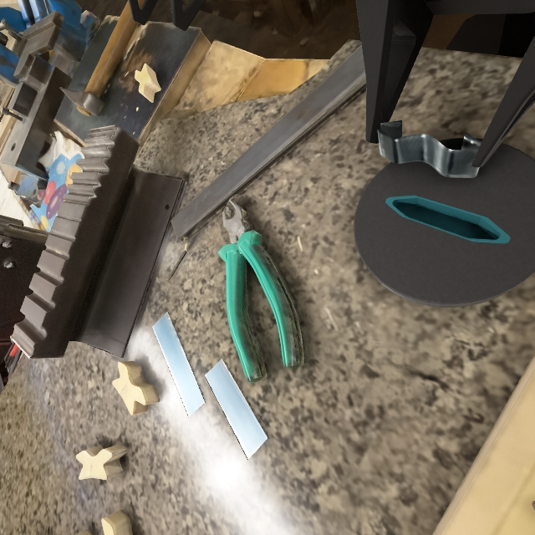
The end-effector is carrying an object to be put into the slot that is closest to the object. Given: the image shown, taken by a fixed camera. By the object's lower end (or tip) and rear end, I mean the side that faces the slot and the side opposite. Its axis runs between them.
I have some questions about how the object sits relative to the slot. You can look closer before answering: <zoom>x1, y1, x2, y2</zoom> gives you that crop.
<zoom>275, 30, 535, 290</zoom>
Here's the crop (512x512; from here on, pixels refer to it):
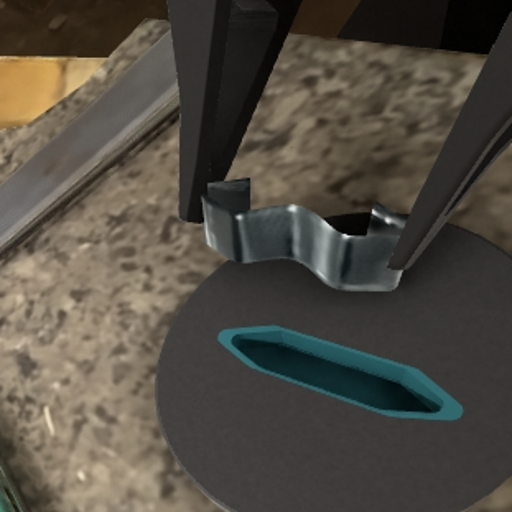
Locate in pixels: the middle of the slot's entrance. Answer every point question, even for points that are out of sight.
(328,368)
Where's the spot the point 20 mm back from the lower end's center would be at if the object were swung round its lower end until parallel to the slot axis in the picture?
(290,222)
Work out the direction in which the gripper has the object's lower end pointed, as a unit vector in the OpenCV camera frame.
[0.40, 0.34, 0.85]
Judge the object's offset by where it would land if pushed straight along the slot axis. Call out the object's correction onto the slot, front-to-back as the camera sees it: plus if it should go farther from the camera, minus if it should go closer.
-37 mm
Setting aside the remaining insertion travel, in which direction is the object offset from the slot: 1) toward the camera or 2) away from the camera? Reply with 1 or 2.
2
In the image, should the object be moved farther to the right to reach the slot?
Yes
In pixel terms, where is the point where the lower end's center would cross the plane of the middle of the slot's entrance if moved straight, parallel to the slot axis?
(294,265)
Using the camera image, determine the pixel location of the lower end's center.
(293,258)
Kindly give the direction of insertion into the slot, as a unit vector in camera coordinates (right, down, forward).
[0.50, 0.23, 0.84]
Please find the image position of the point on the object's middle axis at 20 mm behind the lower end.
(297,214)
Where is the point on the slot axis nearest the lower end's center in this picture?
(328,363)
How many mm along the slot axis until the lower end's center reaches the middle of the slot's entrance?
4 mm
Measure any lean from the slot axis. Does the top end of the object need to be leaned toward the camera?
Yes
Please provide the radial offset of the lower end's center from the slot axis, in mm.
38 mm
